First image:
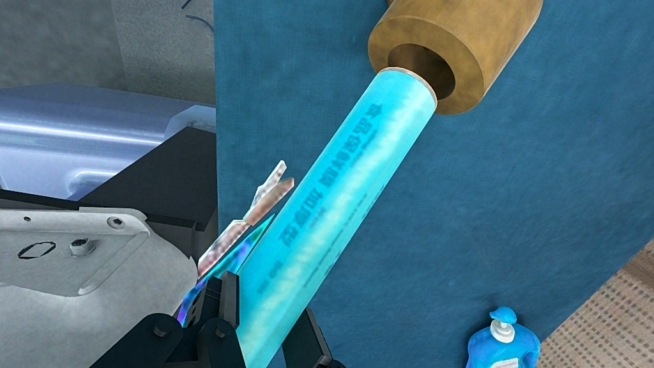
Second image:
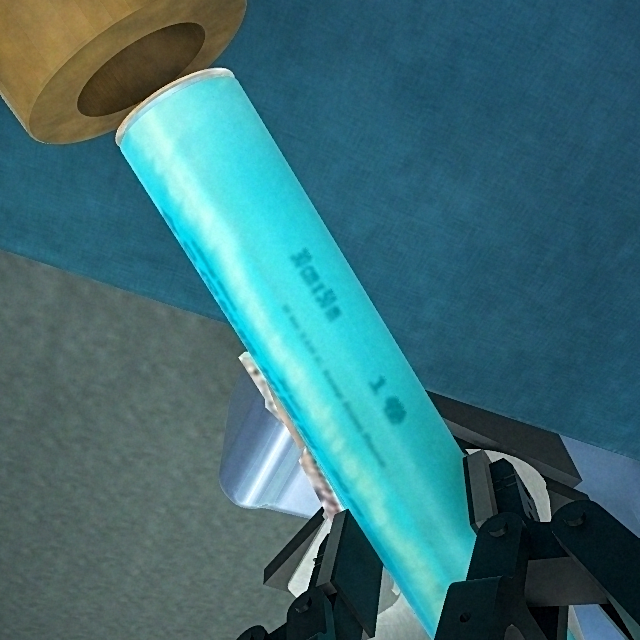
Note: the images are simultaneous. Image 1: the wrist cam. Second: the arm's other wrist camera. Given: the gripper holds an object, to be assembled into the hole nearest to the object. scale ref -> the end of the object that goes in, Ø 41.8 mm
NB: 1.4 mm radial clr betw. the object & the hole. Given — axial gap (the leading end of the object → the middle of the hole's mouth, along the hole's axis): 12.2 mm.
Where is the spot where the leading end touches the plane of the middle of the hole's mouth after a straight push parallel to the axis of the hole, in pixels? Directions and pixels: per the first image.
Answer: (416, 76)
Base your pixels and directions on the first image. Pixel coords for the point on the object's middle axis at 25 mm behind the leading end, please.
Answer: (383, 124)
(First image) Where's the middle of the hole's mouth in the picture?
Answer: (419, 74)
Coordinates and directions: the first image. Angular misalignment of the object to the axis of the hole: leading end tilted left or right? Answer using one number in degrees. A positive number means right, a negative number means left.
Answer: -1
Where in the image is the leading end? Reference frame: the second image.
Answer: (173, 106)
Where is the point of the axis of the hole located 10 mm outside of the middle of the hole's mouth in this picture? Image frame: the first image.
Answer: (409, 87)
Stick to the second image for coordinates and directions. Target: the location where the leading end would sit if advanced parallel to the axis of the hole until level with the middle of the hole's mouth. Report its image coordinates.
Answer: (150, 71)
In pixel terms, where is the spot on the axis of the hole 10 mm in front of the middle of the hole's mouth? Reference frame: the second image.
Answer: (163, 101)
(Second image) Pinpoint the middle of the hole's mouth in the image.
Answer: (143, 72)
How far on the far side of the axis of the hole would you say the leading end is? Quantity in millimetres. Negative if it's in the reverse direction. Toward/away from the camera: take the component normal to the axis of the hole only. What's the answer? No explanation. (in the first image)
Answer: +3.0
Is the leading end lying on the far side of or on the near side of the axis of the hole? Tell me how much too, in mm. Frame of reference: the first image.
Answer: 3.0 mm to the far side
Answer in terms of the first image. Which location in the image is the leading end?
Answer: (405, 92)
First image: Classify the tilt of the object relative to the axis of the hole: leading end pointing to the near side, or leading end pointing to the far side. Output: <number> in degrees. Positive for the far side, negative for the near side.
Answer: +4
